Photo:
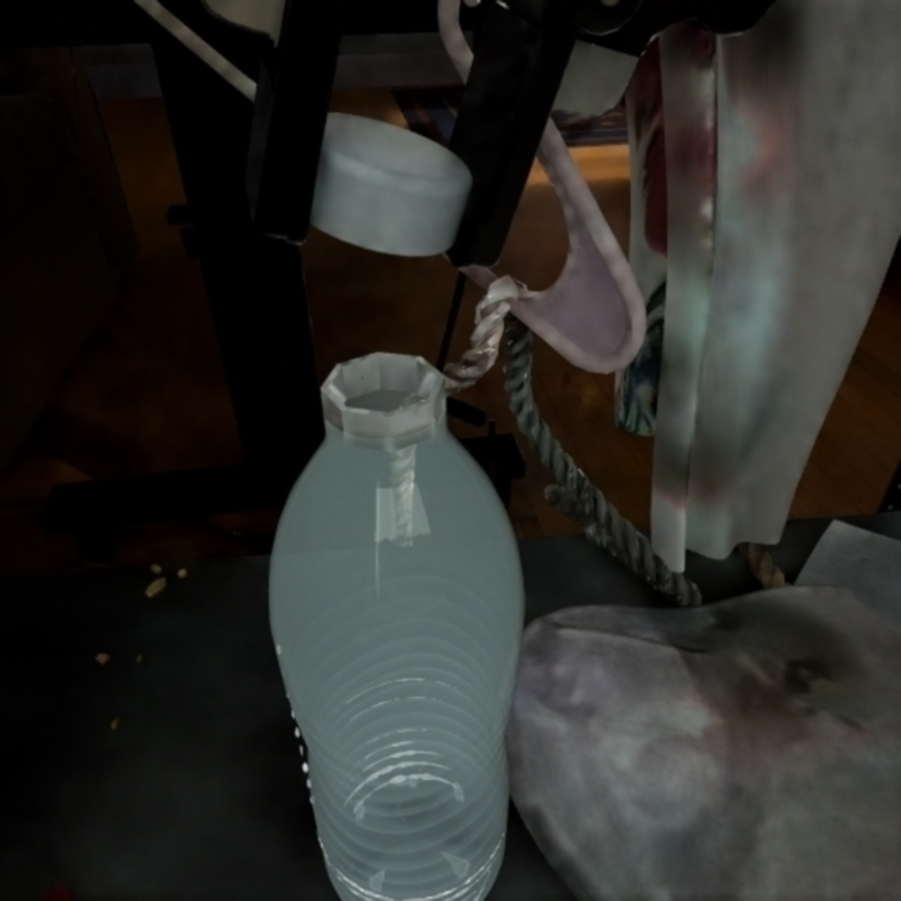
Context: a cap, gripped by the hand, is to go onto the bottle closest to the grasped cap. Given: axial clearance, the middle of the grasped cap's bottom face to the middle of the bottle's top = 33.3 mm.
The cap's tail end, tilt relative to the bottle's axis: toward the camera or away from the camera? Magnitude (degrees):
toward, 3°
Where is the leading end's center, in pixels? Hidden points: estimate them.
[371, 215]
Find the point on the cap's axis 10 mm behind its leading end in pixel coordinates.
[385, 157]
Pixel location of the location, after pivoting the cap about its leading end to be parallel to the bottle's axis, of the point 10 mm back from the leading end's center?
[366, 154]
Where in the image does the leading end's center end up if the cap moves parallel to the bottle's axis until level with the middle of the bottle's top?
[384, 382]
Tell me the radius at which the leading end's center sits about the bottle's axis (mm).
0 mm
